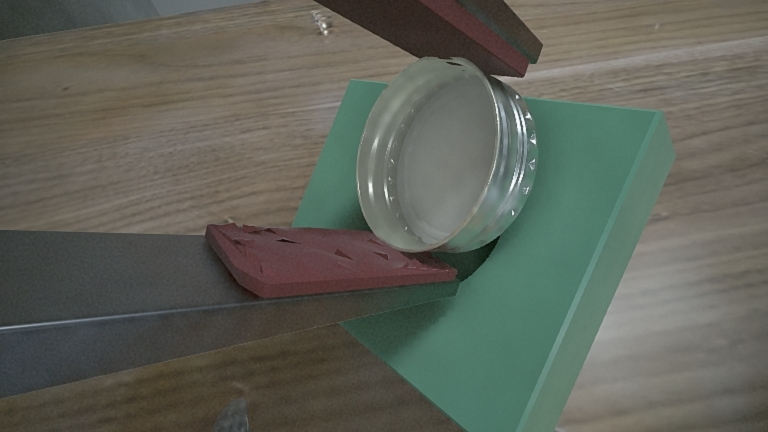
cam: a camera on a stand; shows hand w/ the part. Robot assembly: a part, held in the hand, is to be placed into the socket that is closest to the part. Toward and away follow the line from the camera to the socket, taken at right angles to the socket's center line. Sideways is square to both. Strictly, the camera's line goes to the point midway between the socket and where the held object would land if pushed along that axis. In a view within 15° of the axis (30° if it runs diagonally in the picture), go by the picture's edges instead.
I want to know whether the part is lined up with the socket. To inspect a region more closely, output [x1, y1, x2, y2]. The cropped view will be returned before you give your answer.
[310, 0, 720, 410]
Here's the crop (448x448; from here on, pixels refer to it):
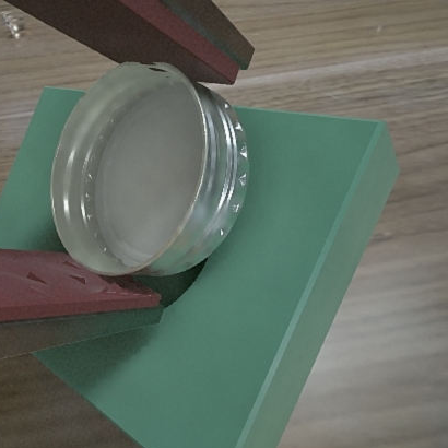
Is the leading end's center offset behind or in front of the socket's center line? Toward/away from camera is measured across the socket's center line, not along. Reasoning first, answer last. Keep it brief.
Leading end at (162, 181), socket at (128, 226)
Gap along the axis ≈ 5.1 mm
Pushed straight in, it lands at (174, 189)
Its miss has a component of 22.5 px toward the viewer
Scale that way ≈ 3.76 px/mm
Offset = 22.5 / 3.76 = 6.0 mm
Final answer: in front
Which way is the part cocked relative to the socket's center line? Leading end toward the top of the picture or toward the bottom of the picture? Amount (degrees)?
up, 11°
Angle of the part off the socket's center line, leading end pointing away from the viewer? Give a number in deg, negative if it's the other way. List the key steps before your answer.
Leading end at (162, 181)
10 mm back along its center line: (127, 171)
If it were straight, that would be at (134, 163)
The difference has a component of 3.2 px away from the viewer
At about 4.09 px/mm, that's 3.2 / 4.09 = 0.8 mm
Its rear end leans asin(0.8 / 10) = 5° that way, so its leading end points toward the viewer
Final answer: -5
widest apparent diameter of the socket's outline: 186 px
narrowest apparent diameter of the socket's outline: 149 px
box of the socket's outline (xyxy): [60, 140, 216, 319]
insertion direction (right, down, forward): [0.65, 0.23, 0.73]
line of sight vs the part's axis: 41°
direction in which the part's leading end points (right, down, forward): [0.77, 0.10, 0.63]
